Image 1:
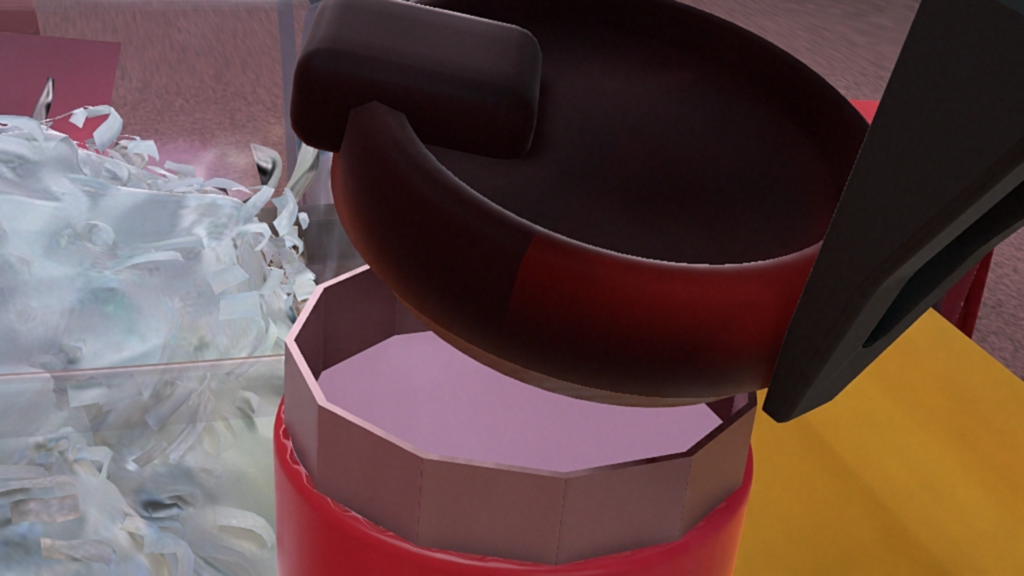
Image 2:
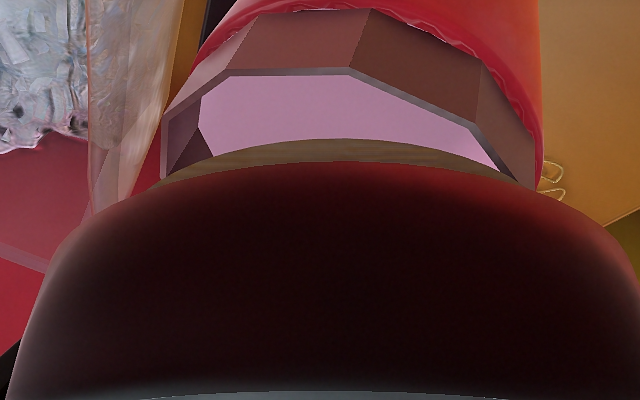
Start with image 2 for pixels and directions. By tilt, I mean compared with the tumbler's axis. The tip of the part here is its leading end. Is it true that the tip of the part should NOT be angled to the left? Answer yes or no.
yes
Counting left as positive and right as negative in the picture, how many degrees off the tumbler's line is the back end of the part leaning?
-14°
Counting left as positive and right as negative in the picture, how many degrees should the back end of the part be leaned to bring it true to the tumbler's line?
14°
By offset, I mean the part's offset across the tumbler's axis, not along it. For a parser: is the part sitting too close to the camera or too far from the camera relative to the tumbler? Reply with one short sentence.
It is too close to the camera.
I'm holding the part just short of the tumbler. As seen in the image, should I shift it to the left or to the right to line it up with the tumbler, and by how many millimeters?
To the left, 3.5 mm
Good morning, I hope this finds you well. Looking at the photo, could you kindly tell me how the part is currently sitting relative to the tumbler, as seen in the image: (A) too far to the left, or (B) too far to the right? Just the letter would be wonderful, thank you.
B
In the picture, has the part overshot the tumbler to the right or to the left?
It has overshot to the right.
